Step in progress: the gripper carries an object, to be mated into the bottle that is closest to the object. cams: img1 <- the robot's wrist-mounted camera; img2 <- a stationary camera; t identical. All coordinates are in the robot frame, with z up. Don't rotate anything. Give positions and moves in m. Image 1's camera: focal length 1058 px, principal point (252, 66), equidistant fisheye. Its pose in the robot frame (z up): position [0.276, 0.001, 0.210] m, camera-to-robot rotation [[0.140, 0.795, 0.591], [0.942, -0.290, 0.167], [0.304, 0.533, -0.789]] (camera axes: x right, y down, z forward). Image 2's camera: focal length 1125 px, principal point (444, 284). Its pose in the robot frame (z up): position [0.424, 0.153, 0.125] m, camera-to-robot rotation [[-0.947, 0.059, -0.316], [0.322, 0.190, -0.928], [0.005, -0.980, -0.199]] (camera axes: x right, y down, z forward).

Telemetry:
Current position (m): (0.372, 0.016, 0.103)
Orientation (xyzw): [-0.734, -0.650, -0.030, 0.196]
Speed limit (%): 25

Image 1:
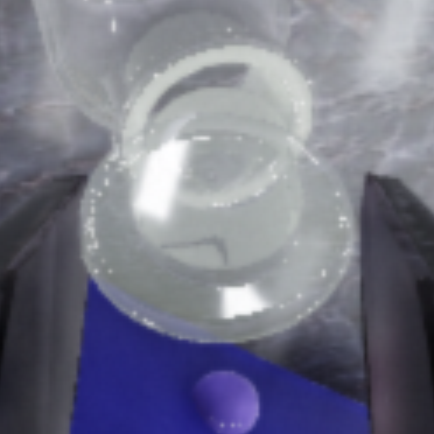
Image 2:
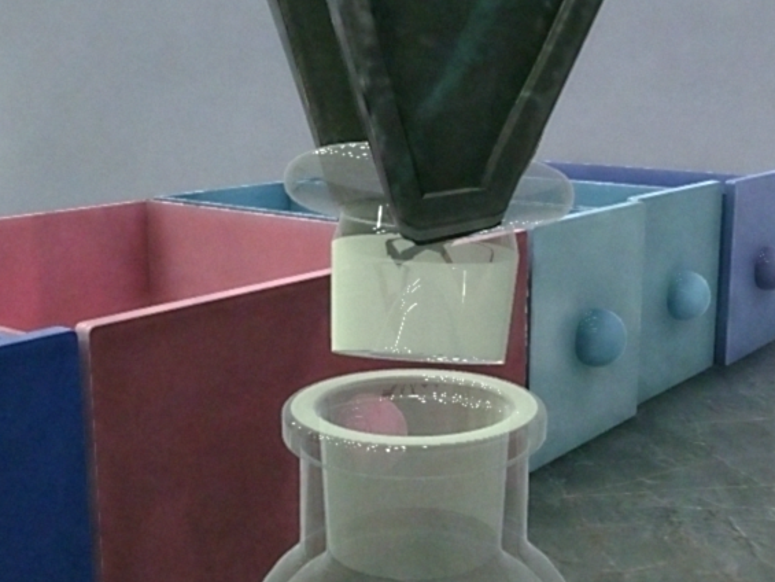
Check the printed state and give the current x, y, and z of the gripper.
(0.372, 0.016, 0.103)
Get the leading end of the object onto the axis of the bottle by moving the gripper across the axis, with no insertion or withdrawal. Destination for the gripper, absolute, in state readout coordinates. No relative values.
(0.373, 0.018, 0.103)
